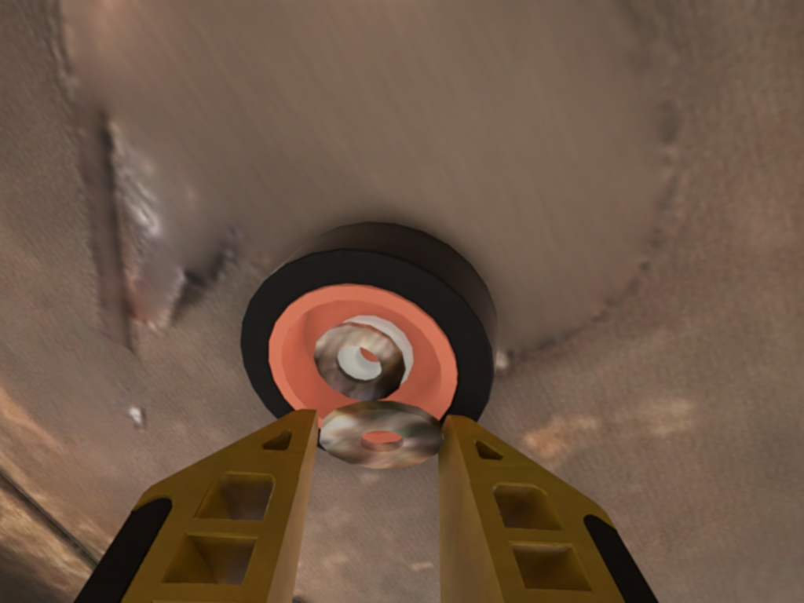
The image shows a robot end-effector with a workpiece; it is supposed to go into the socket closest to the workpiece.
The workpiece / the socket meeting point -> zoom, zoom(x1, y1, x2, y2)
zoom(210, 193, 620, 603)
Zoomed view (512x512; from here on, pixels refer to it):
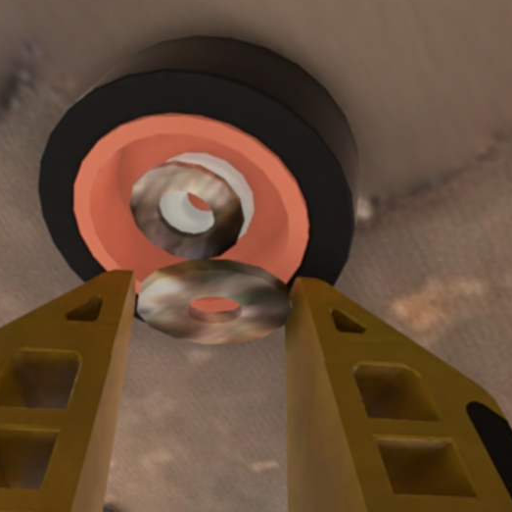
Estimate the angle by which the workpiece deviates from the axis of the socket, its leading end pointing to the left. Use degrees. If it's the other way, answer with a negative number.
17.4
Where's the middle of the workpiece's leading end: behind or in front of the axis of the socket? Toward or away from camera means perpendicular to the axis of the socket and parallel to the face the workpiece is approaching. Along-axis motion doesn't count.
behind
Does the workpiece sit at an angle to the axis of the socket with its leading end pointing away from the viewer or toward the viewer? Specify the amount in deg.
toward, 11.0°
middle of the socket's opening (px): [185, 223]
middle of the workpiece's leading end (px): [214, 299]
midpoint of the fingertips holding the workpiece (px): [215, 291]
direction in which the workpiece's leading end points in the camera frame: [0.00, -0.71, 0.70]
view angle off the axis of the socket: 42.4°
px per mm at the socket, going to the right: 4.7
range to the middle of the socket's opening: 12.2 cm
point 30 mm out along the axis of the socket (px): [129, 333]
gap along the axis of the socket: 11.9 mm
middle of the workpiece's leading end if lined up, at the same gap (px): [166, 261]
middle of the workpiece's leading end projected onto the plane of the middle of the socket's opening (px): [229, 259]
